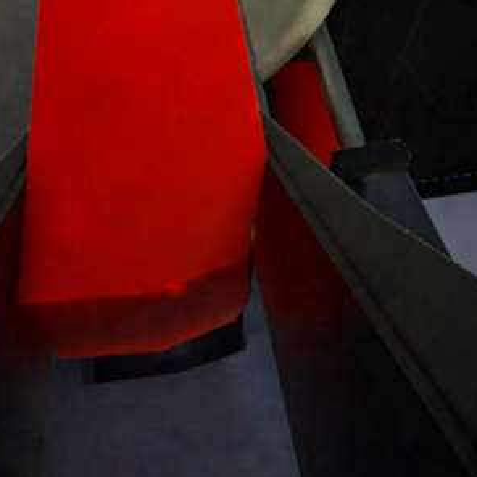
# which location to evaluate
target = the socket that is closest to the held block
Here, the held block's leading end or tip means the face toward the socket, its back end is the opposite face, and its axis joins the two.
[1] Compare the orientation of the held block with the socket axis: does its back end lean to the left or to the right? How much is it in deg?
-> right, 1 degree

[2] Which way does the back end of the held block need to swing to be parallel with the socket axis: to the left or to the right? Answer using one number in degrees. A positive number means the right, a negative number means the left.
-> -1

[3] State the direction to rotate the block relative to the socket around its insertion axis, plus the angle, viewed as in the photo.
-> counterclockwise, 2°

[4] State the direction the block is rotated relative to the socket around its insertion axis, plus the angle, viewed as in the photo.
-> clockwise, 2°

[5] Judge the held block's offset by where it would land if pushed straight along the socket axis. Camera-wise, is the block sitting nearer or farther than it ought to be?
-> nearer

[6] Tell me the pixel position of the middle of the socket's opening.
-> (157, 200)

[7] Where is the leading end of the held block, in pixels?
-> (150, 159)

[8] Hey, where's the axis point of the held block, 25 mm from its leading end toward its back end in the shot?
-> (142, 78)

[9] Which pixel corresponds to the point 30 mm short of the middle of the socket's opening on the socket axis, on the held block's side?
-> (148, 127)

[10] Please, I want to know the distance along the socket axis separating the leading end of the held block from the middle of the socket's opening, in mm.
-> 22.0 mm

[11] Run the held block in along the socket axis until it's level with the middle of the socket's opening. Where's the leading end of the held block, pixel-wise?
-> (156, 209)

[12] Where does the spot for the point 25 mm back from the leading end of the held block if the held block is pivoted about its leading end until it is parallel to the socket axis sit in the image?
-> (140, 79)
